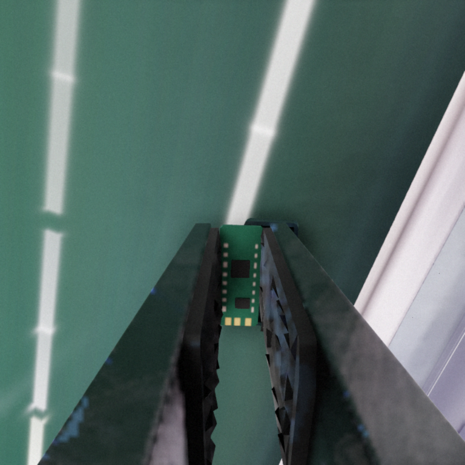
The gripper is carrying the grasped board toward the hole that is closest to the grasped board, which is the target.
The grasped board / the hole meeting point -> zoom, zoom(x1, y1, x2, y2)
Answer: zoom(120, 140, 370, 390)
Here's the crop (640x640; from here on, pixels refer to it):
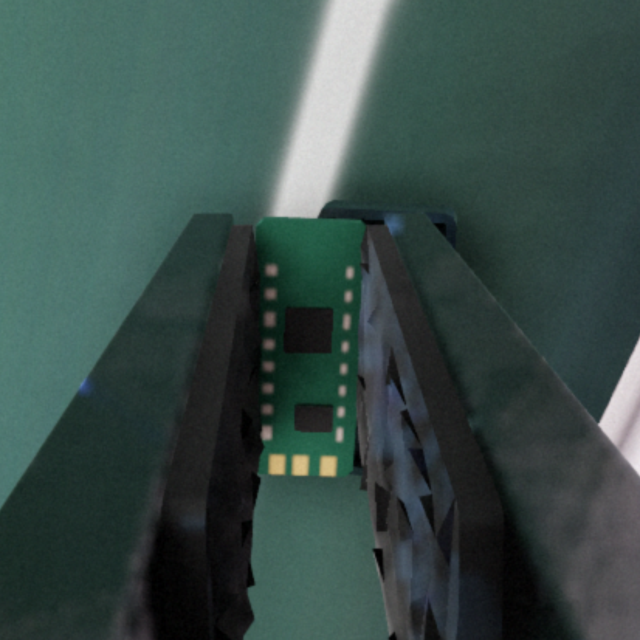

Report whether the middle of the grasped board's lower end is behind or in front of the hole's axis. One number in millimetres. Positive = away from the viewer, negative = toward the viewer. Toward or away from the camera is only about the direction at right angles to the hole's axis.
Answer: -1

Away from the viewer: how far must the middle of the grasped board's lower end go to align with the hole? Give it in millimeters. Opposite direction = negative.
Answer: +1

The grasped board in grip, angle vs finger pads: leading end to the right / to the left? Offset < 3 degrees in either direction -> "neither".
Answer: neither

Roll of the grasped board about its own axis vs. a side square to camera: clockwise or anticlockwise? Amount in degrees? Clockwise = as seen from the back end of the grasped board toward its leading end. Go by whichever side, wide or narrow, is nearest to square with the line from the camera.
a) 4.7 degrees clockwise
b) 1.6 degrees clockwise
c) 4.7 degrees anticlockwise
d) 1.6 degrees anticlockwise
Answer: a

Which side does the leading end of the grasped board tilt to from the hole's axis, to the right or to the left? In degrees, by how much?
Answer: 12.8 degrees left

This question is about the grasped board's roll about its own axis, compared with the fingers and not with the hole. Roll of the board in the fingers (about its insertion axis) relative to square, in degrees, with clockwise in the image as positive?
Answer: 2.2°

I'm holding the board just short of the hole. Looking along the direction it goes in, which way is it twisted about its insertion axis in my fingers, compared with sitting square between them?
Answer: Clockwise

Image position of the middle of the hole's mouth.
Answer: (381,350)

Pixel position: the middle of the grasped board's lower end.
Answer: (306,350)

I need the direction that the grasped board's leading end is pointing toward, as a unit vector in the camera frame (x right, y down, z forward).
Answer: [0.00, -0.30, 0.95]

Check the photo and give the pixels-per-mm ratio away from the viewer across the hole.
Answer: 8.0

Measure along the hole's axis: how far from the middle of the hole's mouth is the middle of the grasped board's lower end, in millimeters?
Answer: 9 mm

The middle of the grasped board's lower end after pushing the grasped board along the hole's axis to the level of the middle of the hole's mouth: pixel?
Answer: (323,317)

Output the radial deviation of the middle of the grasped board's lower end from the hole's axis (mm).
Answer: 8

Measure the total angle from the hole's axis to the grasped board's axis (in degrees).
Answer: 13.0
